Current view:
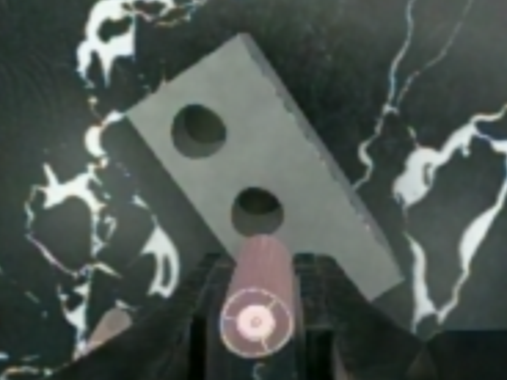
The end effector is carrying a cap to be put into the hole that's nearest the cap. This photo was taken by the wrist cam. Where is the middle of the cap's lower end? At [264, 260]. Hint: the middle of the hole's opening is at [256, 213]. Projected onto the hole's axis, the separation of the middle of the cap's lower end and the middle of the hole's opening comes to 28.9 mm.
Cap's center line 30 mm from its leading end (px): [257, 306]
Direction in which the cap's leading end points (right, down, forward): [-0.05, -0.17, 0.98]
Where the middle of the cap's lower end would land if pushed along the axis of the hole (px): [268, 223]

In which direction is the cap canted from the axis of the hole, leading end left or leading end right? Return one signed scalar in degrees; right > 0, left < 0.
1

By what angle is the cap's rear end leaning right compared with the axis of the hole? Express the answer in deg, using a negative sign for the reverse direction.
-1

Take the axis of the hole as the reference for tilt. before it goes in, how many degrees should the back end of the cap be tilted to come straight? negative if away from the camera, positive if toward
-4°

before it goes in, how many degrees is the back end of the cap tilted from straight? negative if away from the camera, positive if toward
+4°

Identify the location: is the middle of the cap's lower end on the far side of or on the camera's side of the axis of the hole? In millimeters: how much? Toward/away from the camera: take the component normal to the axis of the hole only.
Far side, 2.4 mm

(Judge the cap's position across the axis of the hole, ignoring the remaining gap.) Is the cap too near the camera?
No
